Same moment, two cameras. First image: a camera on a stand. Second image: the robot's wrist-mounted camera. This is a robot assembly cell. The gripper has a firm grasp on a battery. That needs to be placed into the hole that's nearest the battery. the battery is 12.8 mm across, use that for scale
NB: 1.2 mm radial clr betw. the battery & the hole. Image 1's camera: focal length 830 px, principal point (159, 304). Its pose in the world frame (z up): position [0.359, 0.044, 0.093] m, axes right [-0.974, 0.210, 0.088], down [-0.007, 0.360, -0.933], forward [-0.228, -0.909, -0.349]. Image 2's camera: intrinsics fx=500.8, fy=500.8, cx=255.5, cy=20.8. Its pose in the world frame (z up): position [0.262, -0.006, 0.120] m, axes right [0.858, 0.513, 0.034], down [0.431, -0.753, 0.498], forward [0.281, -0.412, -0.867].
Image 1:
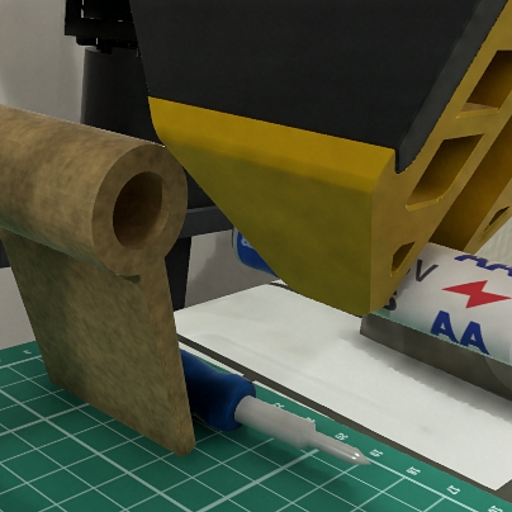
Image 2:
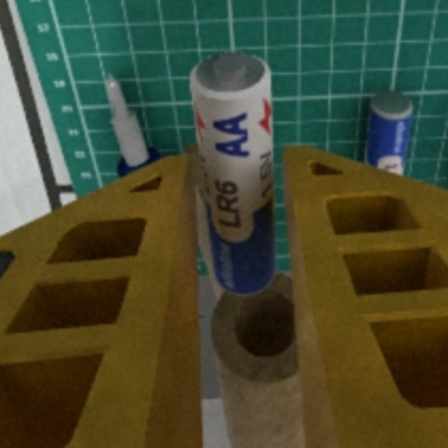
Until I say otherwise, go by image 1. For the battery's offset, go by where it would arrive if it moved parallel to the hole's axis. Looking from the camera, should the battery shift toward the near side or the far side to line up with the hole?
Near side
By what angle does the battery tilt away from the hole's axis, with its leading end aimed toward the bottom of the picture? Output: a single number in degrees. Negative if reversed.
-1
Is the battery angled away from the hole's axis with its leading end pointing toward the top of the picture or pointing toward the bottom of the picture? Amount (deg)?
1° up
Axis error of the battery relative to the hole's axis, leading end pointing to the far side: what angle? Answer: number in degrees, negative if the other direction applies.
0
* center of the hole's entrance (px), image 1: (142, 211)
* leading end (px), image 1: (252, 228)
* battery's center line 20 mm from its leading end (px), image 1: (351, 261)
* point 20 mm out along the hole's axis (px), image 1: (223, 238)
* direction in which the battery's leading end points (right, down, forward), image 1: [-0.71, -0.32, 0.63]
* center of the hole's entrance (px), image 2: (265, 322)
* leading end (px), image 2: (245, 269)
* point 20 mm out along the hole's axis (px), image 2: (262, 268)
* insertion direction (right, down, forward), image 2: [0.05, 0.87, 0.50]
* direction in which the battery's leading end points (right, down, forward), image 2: [0.04, 0.87, 0.48]
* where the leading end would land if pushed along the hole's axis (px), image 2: (251, 332)
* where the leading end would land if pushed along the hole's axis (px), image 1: (156, 198)
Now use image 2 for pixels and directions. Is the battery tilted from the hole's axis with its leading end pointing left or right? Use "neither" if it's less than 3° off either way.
neither
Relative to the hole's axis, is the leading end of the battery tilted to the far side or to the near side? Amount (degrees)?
1° to the near side
